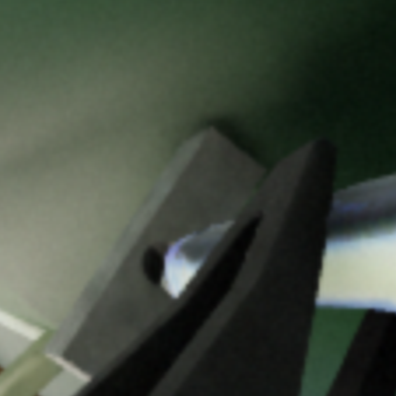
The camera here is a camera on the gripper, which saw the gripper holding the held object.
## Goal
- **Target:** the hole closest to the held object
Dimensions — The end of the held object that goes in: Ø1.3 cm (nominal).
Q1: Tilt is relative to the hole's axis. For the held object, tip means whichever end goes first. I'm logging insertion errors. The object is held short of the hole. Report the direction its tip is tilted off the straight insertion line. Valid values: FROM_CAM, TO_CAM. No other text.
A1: FROM_CAM
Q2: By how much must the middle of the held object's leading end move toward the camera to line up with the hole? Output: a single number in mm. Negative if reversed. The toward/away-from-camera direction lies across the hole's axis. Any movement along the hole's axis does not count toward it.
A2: -6.9
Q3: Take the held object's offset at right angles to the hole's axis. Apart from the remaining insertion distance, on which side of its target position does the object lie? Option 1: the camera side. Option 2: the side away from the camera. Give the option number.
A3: 1
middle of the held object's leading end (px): [166, 280]
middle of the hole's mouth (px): [163, 263]
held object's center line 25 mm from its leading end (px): [195, 276]
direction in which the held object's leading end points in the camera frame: [-0.43, 0.20, 0.88]
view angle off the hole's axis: 19°
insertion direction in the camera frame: [-0.47, 0.19, 0.86]
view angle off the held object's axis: 17°
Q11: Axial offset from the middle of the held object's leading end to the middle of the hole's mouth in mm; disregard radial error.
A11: Hard to tell from this far: roughly 17 to 44 mm. A closer look would settle it.
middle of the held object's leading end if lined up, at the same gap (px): [186, 259]
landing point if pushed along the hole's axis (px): [145, 282]
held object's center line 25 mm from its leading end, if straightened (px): [198, 277]
